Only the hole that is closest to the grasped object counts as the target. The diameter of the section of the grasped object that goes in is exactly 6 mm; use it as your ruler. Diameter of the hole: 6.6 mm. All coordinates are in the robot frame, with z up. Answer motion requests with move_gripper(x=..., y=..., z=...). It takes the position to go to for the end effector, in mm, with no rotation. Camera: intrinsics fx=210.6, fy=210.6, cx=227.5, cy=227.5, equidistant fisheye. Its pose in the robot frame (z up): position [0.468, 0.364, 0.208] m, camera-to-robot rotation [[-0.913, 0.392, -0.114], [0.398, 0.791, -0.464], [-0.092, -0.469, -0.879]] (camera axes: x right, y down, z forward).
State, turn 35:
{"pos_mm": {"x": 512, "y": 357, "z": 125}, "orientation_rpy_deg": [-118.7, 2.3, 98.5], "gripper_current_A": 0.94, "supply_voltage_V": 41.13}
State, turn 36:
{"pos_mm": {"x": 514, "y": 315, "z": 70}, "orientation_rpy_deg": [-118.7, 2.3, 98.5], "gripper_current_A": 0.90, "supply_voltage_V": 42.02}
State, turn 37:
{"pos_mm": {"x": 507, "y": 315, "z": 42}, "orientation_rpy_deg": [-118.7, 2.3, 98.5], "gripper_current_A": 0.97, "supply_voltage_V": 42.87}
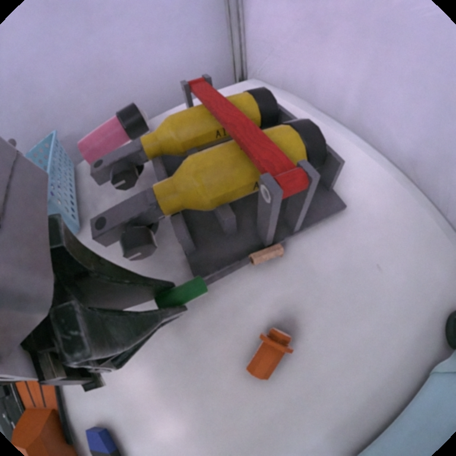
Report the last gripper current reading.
0.97 A
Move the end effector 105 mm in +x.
move_gripper(x=612, y=315, z=42)
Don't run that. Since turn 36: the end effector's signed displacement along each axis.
{"x": -7, "y": 0, "z": -28}
